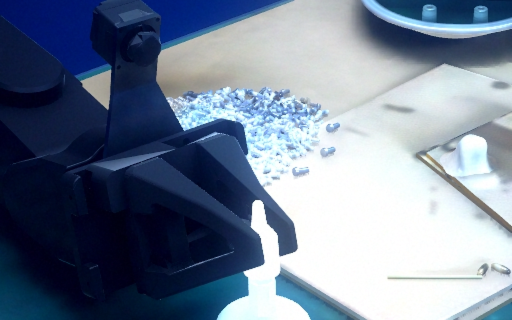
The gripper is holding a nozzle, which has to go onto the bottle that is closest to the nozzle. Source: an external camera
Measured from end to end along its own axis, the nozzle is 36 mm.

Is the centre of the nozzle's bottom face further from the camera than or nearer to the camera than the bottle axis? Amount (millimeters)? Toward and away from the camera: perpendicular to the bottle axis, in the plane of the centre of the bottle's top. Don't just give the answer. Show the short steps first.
Leading end at [261, 270], bottle at [262, 278]
Gap along the axis ≈ 4.5 mm
Pushed straight on, it lands at [262, 278]
Its miss has a component of 0.0 px further from the camera
Scale that way ≈ 1.19 px/mm
Offset = 0.0 / 1.19 = 0.0 mm
=> 0.0 mm
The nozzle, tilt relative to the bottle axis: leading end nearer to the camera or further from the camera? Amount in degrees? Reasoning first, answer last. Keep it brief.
Leading end at [261, 270]
30 mm back along its center line: [260, 213]
If it were straight, that would be at [260, 215]
The difference has a component of 1.4 px further from the camera
At about 1.14 px/mm, that's 1.4 / 1.14 = 1.2 mm
Its rear end leans asin(1.2 / 30) = 2° that way, so its leading end points nearer to the camera
=> Nearer, 2 deg
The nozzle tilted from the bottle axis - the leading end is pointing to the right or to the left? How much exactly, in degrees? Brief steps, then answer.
Leading end at [261, 270]
30 mm back along its center line: [260, 213]
If it were straight, that would be at [260, 215]
The difference has a component of 0.3 px to the left
At about 2.2 px/mm, that's 0.3 / 2.2 = 0.1 mm
Its rear end leans asin(0.1 / 30) = 0° that way
=> 0 deg
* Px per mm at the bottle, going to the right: 2.2
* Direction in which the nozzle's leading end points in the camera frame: [0.02, 0.89, 0.45]
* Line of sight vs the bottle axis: 57 deg
